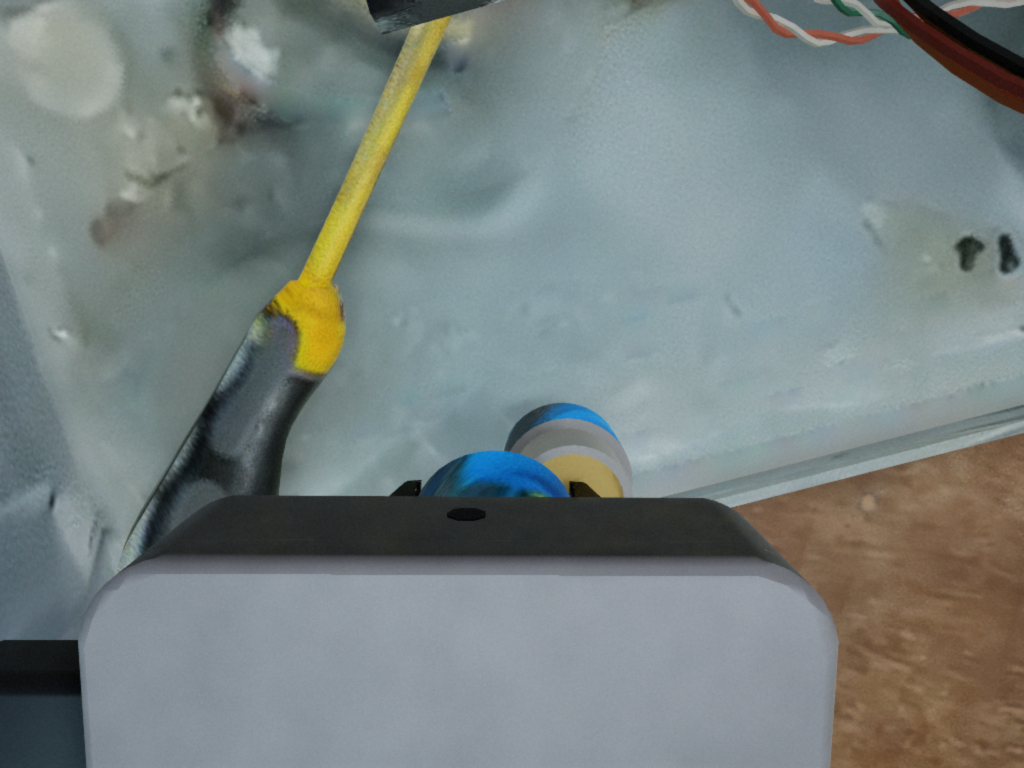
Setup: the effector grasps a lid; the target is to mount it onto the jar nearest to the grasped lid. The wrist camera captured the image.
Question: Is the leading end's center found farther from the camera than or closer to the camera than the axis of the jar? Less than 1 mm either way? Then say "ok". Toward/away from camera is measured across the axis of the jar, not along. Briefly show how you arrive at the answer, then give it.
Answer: Leading end at (494, 520), jar at (572, 504)
Gap along the axis ≈ 10.9 mm
Pushed straight on, it lands at (495, 504)
Its miss has a component of 8.9 px closer to the camera
Scale that way ≈ 4.36 px/mm
Offset = 8.9 / 4.36 = 2.0 mm
Answer: closer

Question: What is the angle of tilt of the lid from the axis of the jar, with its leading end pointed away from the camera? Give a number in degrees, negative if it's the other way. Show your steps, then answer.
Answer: Leading end at (494, 520)
10 mm back along its center line: (494, 547)
If it were straight, that would be at (493, 537)
The difference has a component of 10.2 px farther from the camera
At about 4.89 px/mm, that's 10.2 / 4.89 = 2.1 mm
Its back end leans asin(2.1 / 10) = 12° that way, so its leading end points closer to the camera
Answer: -12

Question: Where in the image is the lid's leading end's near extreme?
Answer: (484, 448)

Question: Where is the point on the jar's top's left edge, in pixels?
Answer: (511, 511)

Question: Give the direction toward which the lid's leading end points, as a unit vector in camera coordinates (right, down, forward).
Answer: [-0.02, -0.37, 0.93]
